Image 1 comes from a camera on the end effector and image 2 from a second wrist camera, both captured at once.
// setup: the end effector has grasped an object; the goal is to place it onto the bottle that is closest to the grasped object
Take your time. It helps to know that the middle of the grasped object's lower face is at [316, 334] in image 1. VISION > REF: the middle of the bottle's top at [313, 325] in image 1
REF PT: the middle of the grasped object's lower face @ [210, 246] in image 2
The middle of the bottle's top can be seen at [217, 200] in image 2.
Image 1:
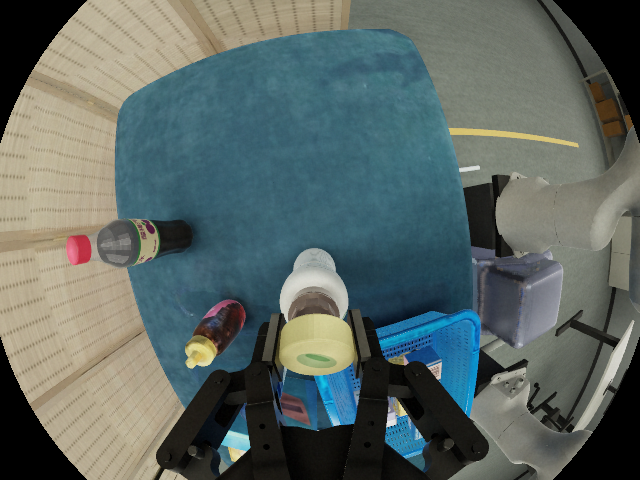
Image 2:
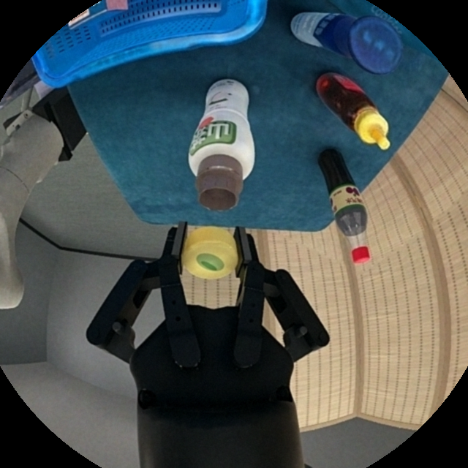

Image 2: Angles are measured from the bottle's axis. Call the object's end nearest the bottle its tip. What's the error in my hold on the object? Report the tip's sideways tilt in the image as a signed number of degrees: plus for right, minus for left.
-3°
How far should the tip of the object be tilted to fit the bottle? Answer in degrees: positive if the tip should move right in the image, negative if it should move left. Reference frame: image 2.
+3°
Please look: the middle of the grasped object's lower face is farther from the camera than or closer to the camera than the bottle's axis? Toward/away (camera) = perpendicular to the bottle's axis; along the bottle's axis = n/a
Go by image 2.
Farther
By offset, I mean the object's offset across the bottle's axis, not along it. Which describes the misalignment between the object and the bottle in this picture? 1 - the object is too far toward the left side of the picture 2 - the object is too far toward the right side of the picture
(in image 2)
1
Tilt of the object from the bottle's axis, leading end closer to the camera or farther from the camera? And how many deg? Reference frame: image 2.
Farther, 27°
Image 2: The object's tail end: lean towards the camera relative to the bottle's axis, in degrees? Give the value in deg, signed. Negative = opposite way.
27
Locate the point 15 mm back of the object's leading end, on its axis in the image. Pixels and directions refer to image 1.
[316, 356]
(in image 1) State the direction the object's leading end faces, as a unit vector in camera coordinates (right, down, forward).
[-0.03, -0.53, 0.85]
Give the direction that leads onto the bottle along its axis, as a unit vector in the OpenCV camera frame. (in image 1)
[-0.02, -0.08, 1.00]
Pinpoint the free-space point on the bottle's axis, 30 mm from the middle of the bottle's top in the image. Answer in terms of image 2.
[215, 232]
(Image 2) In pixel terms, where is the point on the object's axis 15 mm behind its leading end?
[210, 259]
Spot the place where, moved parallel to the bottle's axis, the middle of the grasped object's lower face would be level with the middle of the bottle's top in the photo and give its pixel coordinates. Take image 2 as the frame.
[213, 207]
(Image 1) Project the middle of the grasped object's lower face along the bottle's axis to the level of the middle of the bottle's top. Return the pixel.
[316, 310]
